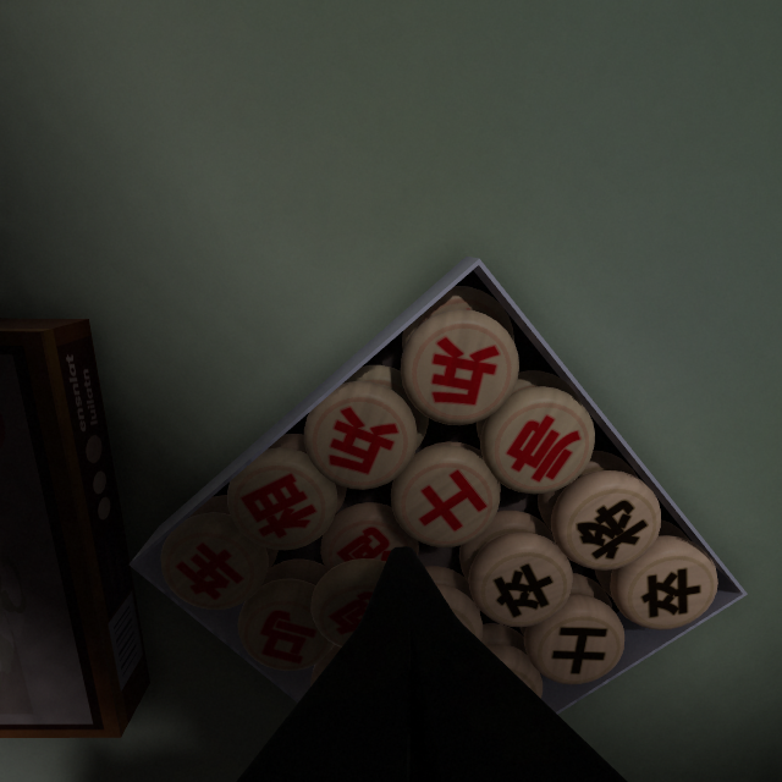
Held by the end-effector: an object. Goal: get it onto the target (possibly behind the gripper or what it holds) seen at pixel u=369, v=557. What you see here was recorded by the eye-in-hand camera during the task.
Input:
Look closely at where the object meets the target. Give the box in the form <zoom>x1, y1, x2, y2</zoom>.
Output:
<zoom>240, 490, 450, 700</zoom>
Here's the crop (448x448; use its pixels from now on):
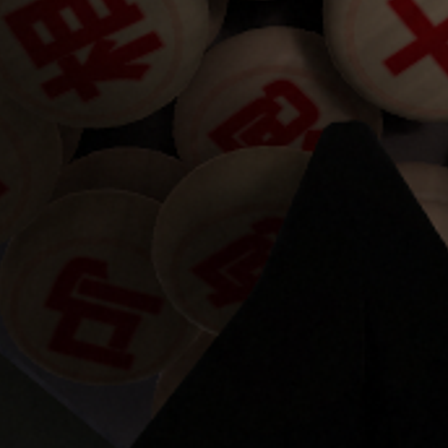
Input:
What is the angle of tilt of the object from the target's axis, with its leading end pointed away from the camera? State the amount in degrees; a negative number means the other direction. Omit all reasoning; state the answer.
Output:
-8
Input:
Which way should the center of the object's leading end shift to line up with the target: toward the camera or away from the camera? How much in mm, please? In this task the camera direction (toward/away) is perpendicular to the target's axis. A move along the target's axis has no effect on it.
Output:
4.2 mm toward
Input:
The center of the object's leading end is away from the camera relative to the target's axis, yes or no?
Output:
Yes
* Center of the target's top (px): (276, 143)
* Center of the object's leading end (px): (271, 219)
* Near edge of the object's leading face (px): (275, 137)
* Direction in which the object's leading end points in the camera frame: [-0.01, -0.43, 0.90]
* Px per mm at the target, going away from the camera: 6.9
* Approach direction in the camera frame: [-0.01, -0.29, 0.96]
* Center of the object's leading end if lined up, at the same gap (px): (274, 189)
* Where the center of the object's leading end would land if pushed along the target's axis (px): (273, 171)
